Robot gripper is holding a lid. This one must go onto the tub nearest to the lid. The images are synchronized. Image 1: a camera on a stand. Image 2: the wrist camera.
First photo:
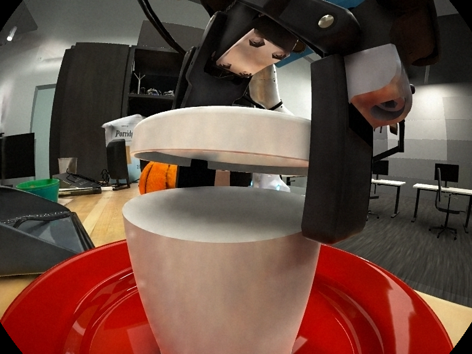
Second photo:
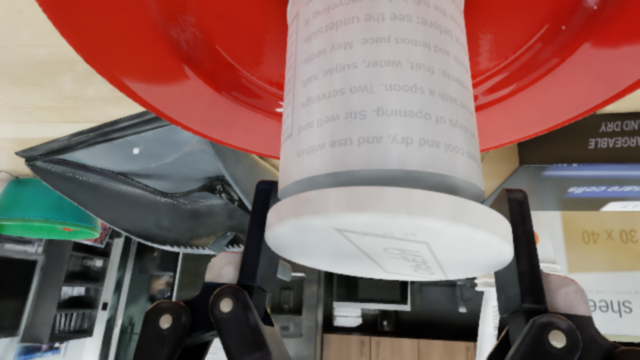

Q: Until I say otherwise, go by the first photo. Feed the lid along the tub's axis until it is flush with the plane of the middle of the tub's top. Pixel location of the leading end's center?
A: [239, 199]
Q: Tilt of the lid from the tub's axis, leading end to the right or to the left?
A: Left
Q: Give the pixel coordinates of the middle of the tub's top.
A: [223, 200]
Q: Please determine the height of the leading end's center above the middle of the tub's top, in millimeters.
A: 12 mm
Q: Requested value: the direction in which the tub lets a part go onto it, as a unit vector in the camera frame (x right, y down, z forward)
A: [-0.02, 0.99, 0.10]
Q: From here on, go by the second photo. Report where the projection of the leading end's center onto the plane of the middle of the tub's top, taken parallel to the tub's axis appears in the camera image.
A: [381, 198]
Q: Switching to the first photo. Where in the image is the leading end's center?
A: [239, 168]
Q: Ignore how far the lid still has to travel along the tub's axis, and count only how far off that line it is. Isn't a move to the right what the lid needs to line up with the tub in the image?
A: No
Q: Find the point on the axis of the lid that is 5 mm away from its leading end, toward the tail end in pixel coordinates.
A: [240, 155]
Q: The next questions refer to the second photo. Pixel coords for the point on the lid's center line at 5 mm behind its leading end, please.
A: [381, 246]
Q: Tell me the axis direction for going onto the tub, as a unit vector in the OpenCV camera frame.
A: [0.03, -0.95, 0.31]
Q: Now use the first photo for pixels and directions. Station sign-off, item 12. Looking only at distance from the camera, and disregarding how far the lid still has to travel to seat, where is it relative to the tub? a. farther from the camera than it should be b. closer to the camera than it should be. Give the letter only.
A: a
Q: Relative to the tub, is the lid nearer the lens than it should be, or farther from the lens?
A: Farther
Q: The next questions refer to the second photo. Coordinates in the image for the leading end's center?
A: [382, 232]
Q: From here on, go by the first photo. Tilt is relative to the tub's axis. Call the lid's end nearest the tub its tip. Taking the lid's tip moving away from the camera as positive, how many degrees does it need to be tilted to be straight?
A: 7°
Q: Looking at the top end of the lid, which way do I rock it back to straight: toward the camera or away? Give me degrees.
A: Toward the camera, 7°
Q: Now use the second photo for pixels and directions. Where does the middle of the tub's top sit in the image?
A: [376, 202]
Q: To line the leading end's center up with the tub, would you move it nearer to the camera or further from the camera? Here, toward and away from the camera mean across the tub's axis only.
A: Further
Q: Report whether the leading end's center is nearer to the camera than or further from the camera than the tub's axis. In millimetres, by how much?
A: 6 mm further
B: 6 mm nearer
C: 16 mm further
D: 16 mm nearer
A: B
